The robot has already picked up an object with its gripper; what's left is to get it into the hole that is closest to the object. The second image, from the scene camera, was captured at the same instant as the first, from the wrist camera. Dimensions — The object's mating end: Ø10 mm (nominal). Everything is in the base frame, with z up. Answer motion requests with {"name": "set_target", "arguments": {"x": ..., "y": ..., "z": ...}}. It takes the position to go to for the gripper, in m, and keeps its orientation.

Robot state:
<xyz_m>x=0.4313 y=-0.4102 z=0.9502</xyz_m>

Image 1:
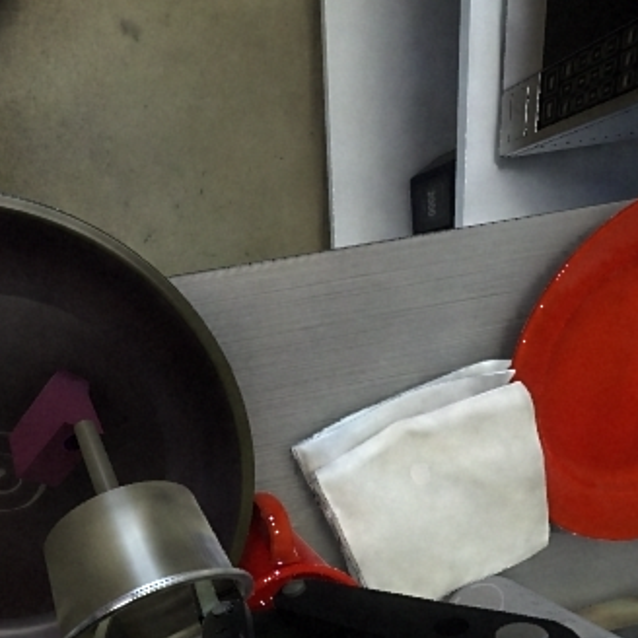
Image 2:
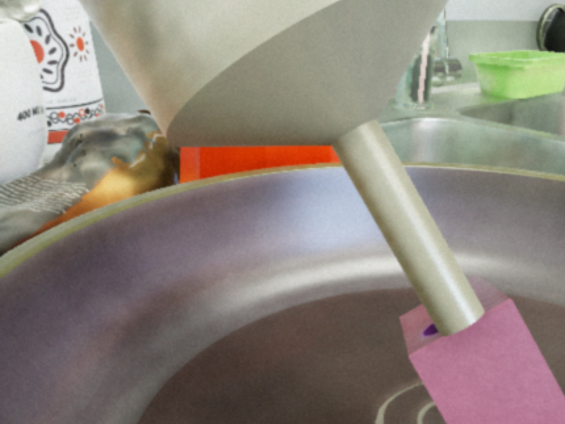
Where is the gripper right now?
x=0.4313 y=-0.4102 z=0.9502
